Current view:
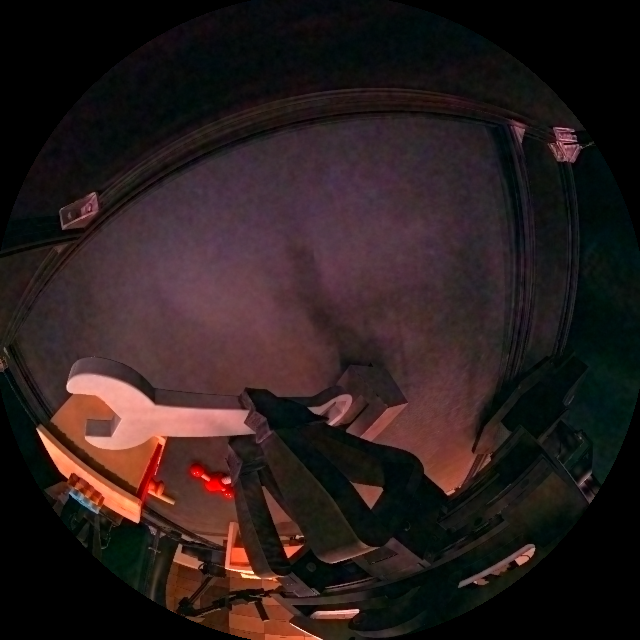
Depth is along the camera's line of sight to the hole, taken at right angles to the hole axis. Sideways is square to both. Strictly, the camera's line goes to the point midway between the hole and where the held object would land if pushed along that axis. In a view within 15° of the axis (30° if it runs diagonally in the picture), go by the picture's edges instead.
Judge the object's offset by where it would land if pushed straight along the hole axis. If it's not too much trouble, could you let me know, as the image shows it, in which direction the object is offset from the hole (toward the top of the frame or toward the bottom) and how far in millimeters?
Toward the top of the frame, 7.6 mm
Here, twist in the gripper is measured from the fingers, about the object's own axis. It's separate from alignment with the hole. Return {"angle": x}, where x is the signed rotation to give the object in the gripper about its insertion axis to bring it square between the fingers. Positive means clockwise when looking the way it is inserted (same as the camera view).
{"angle": 3}
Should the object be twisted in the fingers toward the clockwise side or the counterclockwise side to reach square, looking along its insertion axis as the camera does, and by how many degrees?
the clockwise side, 3 degrees
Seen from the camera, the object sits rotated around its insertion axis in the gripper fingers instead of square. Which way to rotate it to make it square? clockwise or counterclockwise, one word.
clockwise
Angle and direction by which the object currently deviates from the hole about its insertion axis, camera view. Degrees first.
4° counterclockwise
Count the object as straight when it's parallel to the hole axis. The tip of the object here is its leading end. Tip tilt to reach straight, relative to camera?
3° toward the camera.
